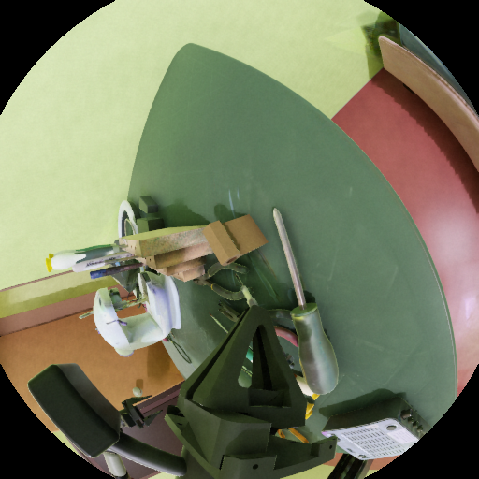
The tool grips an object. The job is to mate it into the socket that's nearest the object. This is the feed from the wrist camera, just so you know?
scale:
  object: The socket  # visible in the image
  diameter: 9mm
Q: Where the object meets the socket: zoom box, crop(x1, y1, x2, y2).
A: crop(200, 210, 300, 310)
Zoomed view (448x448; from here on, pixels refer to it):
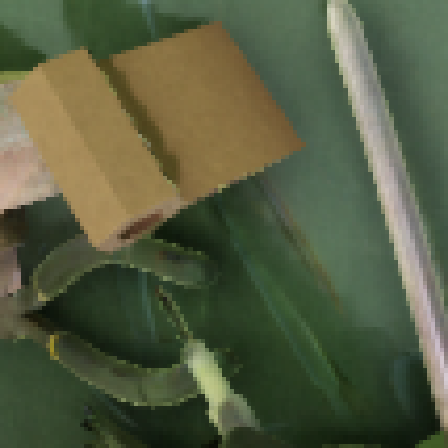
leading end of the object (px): [156, 286]
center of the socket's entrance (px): [141, 225]
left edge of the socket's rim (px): [118, 239]
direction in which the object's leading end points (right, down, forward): [-0.49, -0.82, 0.29]
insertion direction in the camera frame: [-0.52, -0.81, 0.29]
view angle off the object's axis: 81 deg
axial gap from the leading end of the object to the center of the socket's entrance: 9.5 mm
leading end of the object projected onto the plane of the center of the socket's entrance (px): [128, 239]
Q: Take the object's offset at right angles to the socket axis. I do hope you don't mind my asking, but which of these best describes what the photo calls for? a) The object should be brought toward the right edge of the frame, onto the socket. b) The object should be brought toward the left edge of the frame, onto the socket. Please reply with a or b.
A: a
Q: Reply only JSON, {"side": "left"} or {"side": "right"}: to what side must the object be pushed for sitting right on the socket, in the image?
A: {"side": "right"}
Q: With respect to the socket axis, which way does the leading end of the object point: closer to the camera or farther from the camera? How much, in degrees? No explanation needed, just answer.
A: 0 deg
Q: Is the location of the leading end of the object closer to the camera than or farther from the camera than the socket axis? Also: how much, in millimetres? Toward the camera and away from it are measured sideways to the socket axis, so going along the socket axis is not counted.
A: Unclear from this view: somewhere between 2.0 mm closer and 13.0 mm farther. A closer look or another angle would help.
